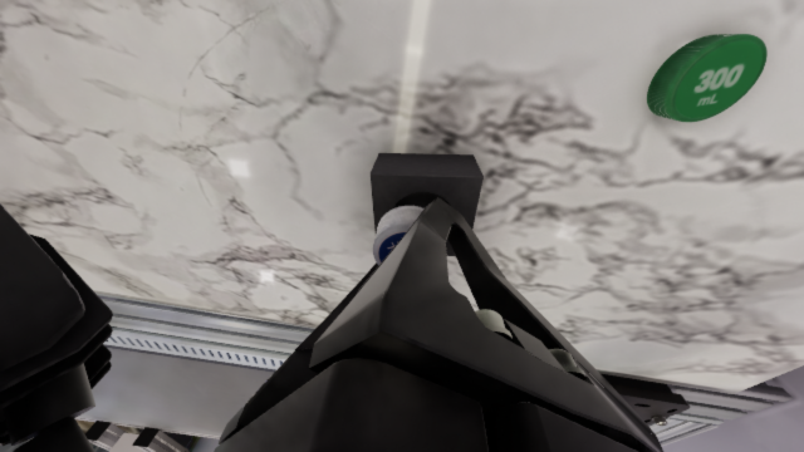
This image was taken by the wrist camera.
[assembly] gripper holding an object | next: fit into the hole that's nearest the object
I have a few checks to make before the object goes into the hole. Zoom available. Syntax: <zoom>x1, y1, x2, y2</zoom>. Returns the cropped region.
<zoom>340, 160, 480, 300</zoom>
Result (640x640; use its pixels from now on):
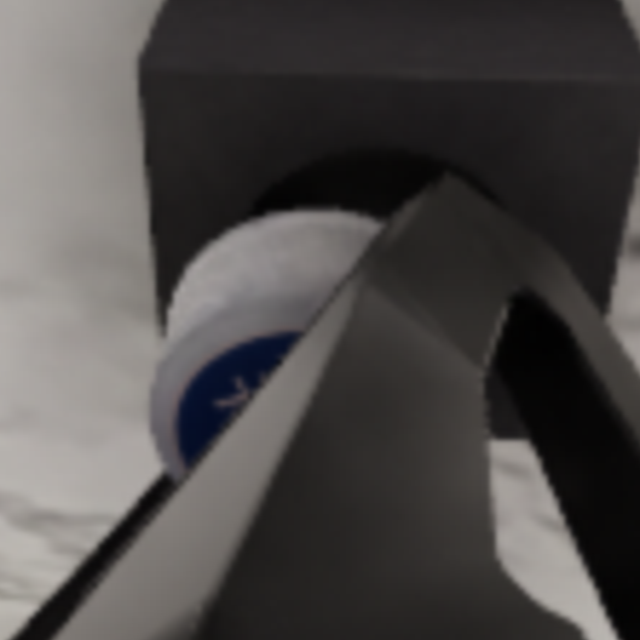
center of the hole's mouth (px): (377,277)
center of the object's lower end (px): (319,337)
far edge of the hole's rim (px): (371,388)
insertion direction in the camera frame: [0.07, -0.58, 0.81]
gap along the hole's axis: 11.2 mm
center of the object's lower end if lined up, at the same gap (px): (376,340)
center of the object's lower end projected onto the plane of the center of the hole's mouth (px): (324,276)
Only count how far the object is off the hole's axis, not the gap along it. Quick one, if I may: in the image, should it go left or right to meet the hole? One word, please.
right
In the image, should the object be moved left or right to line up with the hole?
Right
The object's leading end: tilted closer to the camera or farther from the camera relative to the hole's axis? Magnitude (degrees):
0 deg
